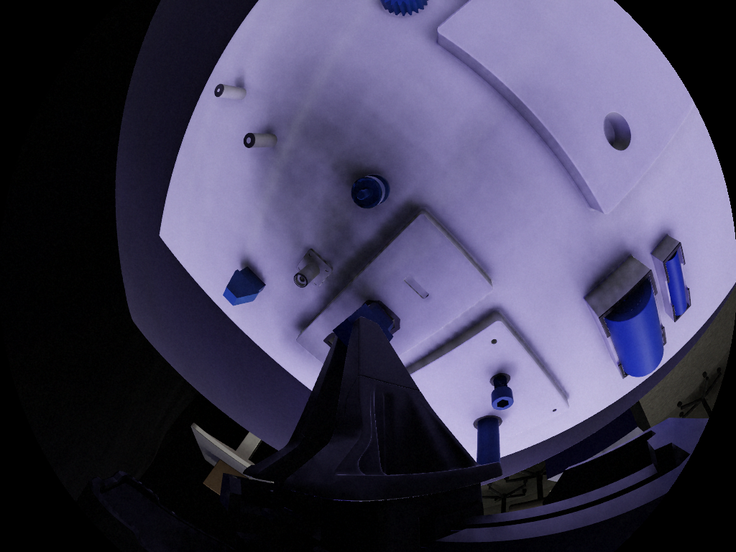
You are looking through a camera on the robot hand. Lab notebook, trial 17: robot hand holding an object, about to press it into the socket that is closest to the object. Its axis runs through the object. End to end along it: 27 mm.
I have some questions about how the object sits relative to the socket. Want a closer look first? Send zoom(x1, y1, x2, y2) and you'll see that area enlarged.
zoom(340, 270, 440, 370)
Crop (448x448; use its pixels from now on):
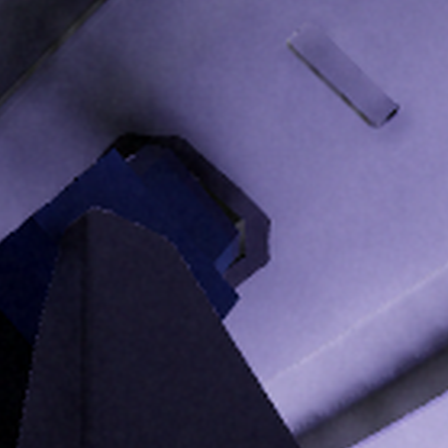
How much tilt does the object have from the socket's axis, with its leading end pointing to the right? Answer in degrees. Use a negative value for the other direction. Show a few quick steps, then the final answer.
Leading end at [182, 206]
10 mm back along its center line: [143, 247]
If it were straight, that would be at [160, 257]
The difference has a component of 19.9 px to the left
At about 9.23 px/mm, that's 19.9 / 9.23 = 2.2 mm
Its tail end leans asin(2.2 / 10) = 13° that way, so its leading end points to the right
=> 13
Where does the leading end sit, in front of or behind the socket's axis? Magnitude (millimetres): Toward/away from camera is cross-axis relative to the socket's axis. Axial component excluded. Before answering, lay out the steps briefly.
Leading end at [182, 206], socket at [181, 212]
Gap along the axis ≈ 2.9 mm
Pushed straight in, it lands at [188, 193]
Its miss has a component of 20.4 px toward the viewer
Scale that way ≈ 6.76 px/mm
Offset = 20.4 / 6.76 = 3.0 mm
=> In front, 3.0 mm
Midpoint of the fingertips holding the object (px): [76, 270]
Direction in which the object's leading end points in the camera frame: [0.47, -0.31, 0.83]
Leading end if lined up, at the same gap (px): [175, 226]
